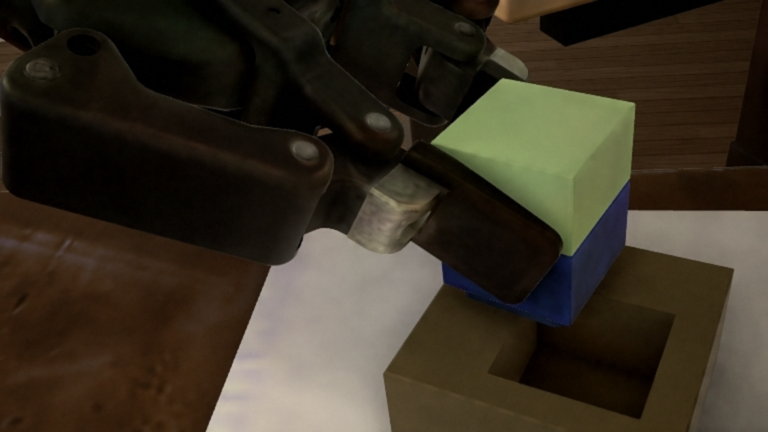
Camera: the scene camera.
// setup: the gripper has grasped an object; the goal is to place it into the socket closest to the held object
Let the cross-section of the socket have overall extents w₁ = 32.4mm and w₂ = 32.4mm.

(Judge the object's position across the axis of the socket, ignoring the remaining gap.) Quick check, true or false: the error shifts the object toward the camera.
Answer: False

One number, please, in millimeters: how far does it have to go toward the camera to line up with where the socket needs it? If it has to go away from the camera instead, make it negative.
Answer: +19 mm

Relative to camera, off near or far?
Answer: Far

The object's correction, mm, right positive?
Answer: 11 mm

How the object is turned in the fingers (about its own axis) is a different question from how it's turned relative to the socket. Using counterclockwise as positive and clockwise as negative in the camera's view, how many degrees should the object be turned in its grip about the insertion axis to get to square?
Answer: +7°

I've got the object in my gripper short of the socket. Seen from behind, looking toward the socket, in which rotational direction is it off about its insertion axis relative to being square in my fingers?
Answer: Clockwise

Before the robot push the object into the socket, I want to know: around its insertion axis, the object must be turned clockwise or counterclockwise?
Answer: Counterclockwise

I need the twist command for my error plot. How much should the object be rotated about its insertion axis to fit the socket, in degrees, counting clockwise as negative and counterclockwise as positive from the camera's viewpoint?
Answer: 7°

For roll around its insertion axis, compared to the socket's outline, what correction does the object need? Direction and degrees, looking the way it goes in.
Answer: Counterclockwise 7°
